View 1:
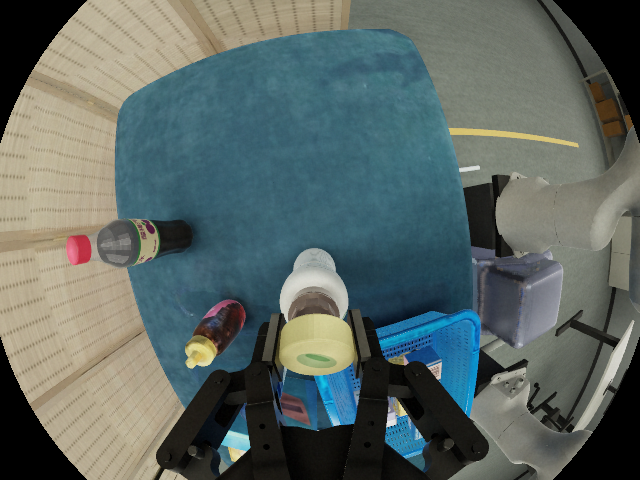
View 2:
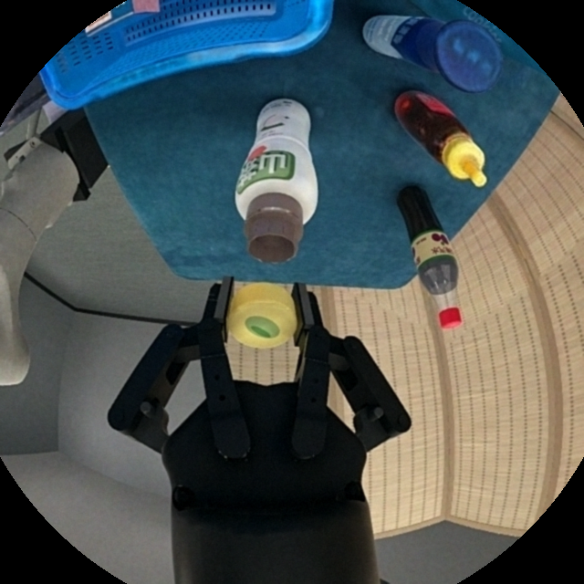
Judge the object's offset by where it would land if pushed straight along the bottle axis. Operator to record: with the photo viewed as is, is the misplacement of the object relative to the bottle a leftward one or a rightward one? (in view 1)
Rightward
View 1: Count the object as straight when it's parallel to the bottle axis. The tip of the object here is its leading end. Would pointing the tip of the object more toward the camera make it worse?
Yes
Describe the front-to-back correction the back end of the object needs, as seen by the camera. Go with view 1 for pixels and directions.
Leaning toward the camera
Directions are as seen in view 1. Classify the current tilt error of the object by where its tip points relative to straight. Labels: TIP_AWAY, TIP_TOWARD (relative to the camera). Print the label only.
TIP_TOWARD
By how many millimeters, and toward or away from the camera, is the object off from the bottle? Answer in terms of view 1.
12 mm toward the camera.
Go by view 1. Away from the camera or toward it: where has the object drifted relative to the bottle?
Toward it
